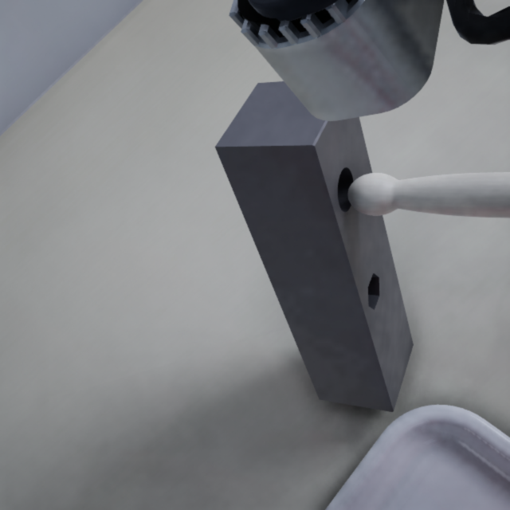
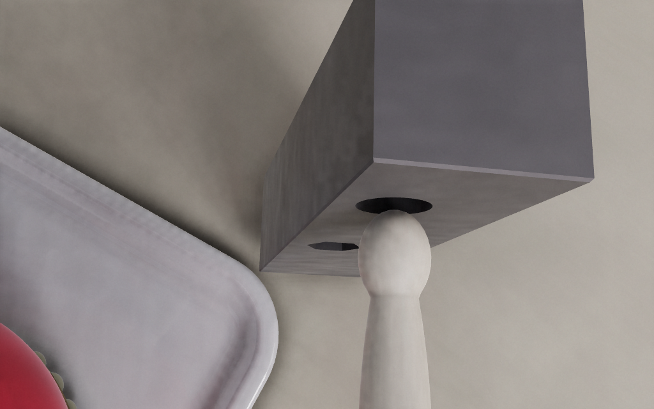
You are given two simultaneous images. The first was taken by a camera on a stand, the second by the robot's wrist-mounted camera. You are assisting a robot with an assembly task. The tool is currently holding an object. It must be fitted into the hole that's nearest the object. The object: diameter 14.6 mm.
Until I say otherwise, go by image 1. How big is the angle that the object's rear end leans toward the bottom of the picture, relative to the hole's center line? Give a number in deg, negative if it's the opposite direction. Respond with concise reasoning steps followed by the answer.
Leading end at x=348, y=194
30 mm back along its center line: x=434, y=194
If it were straight, that would be at x=434, y=195
The difference has a component of 1.0 px toward the top of the picture
At about 3.06 px/mm, that's 1.0 / 3.06 = 0.3 mm
Its rear end leans asin(0.3 / 30) = 1° that way, so its leading end points toward the bottom of the picture
Answer: -1
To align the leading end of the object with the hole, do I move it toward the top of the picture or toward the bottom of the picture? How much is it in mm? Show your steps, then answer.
Leading end at x=348, y=194, hole at x=345, y=189
Gap along the axis ≈ 0.1 mm
Pushed straight in, it lands at x=348, y=194
Its miss has a component of 4.2 px toward the bottom of the picture
Scale that way ≈ 2.89 px/mm
Offset = 4.2 / 2.89 = 1.5 mm
Answer: 1.5 mm up
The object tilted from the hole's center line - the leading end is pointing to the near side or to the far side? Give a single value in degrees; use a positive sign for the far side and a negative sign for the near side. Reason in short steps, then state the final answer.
If it were straight, the object would be seen about 69° from end-on
It's seen about 69° from end-on
Its rear end leans 69 - 69 = 0°
Answer: 0
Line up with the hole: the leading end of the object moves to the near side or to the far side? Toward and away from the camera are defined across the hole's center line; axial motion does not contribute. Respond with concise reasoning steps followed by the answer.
Image 1: leading end at x=348, y=194, hole at x=345, y=189
Image 2: leading end at x=394, y=210, hole at x=393, y=206
Let g be the gap along the axis, d the offset away from image 1's camera, and s the offset downward in image 1
s ≈ 1.5 mm
In image 1 it looks 1.0 mm out along the axis: 0.93 g + 0.36 d = 1.0
In image 2 it looks 0.1 mm across the axis (right is positive): 0.52 d - 0.85 s = 0.1
Solving: g = 0.1 mm, d = 2.6 mm
Answer: near side
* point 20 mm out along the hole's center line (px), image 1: x=402, y=190
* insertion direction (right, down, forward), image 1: [-0.88, -0.06, 0.47]
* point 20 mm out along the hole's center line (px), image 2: x=393, y=307
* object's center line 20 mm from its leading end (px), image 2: x=394, y=309
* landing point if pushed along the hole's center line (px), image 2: x=394, y=209
